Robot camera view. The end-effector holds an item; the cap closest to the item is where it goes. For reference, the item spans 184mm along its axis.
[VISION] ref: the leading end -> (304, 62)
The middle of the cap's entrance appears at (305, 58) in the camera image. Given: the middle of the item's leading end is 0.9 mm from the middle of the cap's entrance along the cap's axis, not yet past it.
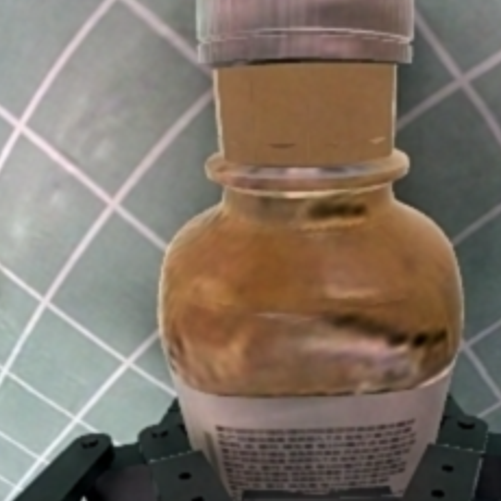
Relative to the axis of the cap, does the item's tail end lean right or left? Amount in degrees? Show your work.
Leading end at (304, 62)
50 mm back along its center line: (309, 283)
If it were straight, that would be at (304, 282)
The difference has a component of 4.9 px right
At about 4.25 px/mm, that's 4.9 / 4.25 = 1.2 mm
Its tail end leans asin(1.2 / 50) = 1° that way, so its leading end points left
So: Right, 1°
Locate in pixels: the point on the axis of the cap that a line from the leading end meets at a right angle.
(305, 62)
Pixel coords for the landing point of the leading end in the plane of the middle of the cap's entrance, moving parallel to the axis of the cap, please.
(304, 58)
